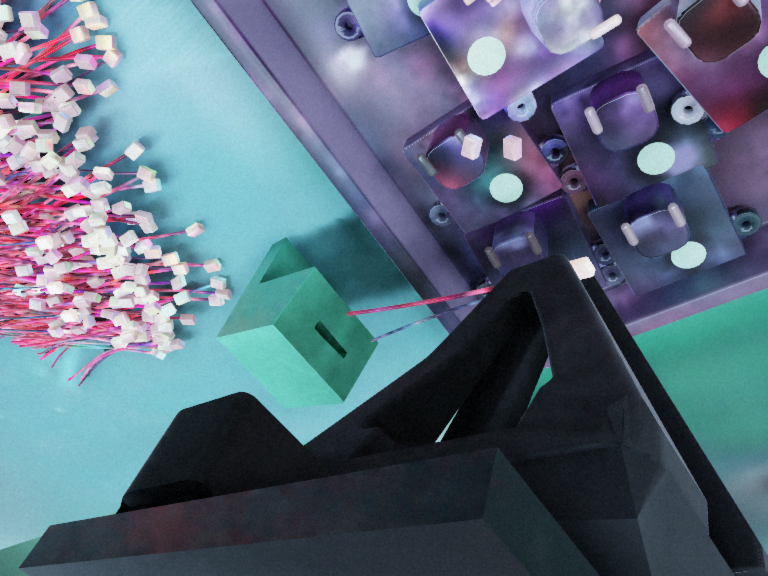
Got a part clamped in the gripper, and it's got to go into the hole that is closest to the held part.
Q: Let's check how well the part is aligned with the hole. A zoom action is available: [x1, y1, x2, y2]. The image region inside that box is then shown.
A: [200, 200, 430, 430]
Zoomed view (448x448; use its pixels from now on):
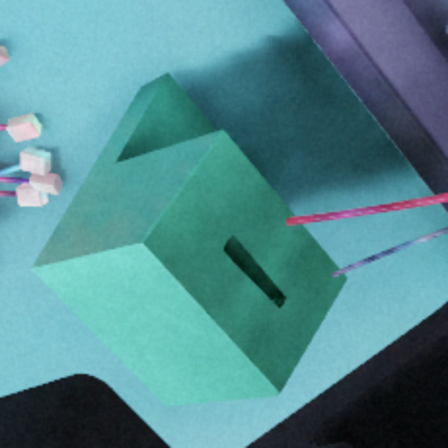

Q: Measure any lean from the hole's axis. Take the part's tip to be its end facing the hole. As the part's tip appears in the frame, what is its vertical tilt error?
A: Tip tilted down

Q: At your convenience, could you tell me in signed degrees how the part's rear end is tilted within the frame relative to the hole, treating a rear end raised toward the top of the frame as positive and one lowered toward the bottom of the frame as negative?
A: +2°

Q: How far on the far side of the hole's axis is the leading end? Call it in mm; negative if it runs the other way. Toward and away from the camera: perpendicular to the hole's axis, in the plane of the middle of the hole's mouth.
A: -2.2

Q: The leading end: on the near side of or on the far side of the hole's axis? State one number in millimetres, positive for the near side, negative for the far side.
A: 2.2

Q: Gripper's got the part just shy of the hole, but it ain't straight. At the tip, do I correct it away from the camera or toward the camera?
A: Away

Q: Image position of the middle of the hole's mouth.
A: [255, 273]

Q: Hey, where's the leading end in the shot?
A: [310, 248]

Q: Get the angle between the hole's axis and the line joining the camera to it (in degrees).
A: 41 deg

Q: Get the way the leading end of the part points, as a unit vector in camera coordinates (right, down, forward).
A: [-0.73, 0.22, 0.65]

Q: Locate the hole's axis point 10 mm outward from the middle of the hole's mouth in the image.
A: [297, 265]

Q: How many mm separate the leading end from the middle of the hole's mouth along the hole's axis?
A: 15.7 mm

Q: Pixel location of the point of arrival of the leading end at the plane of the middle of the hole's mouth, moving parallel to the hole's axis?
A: [242, 261]

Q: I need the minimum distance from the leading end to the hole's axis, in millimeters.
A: 3.1 mm
